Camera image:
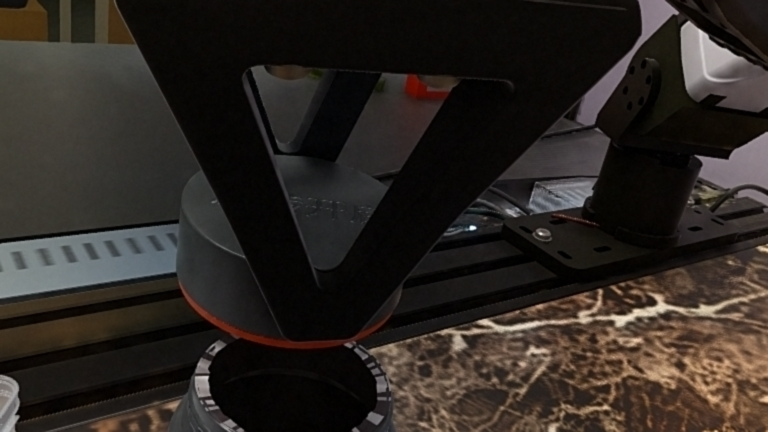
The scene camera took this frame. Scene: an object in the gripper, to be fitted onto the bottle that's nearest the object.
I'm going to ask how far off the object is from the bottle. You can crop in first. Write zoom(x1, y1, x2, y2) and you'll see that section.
zoom(120, 82, 470, 432)
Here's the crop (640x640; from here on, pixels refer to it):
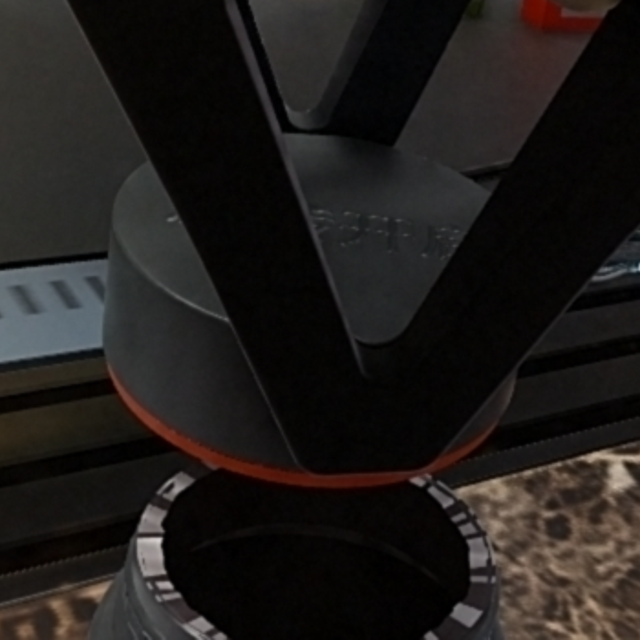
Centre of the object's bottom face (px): (312, 356)
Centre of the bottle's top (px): (320, 542)
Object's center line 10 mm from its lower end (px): (322, 289)
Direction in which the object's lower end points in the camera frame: [-0.20, 0.85, 0.48]
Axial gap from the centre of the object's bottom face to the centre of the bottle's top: 17.1 mm
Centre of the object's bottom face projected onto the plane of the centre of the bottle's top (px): (296, 468)
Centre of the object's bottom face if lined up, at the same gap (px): (339, 424)
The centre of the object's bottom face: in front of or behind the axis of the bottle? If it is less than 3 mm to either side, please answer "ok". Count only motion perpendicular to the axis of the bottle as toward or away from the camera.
Behind
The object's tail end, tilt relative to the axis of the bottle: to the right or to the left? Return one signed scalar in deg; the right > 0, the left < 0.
1
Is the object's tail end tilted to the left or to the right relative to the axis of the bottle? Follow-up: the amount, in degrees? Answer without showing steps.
Right, 1 deg
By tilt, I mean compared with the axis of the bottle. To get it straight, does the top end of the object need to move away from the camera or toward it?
Away
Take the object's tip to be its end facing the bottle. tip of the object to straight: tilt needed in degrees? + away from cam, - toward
-5°
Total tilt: 5 deg
